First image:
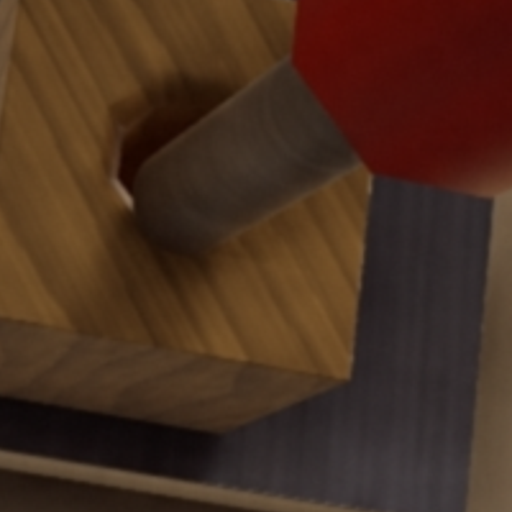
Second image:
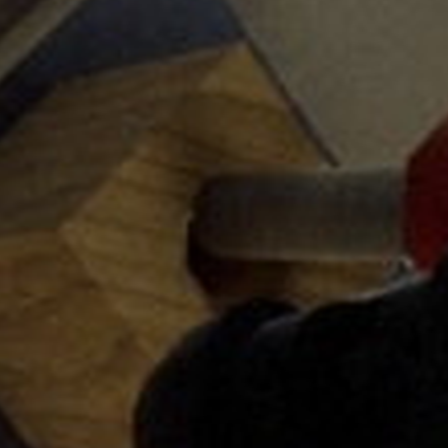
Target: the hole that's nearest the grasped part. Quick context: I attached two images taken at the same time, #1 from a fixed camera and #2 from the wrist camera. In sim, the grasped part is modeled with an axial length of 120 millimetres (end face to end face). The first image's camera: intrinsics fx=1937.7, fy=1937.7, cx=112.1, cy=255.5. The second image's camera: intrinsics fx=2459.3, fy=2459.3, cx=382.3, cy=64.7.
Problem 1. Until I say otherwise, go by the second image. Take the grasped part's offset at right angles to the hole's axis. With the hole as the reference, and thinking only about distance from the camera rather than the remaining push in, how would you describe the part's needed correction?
Further from the camera
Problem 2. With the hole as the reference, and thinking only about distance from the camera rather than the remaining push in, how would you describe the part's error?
Closer to the camera than the target
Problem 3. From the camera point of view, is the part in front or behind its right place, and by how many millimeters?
In front, 1.8 mm
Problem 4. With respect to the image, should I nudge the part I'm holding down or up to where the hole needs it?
down
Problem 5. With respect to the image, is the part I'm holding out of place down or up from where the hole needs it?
up
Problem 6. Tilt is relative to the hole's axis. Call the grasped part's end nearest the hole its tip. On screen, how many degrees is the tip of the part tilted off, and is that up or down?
4°, up
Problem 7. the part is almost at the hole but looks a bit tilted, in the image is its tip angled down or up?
its tip is angled up.
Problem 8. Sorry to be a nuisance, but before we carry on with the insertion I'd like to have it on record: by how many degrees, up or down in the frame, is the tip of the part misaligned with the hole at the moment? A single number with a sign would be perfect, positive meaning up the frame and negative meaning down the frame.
+4°
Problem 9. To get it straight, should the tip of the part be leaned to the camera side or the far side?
Lean it 4° to the camera side.
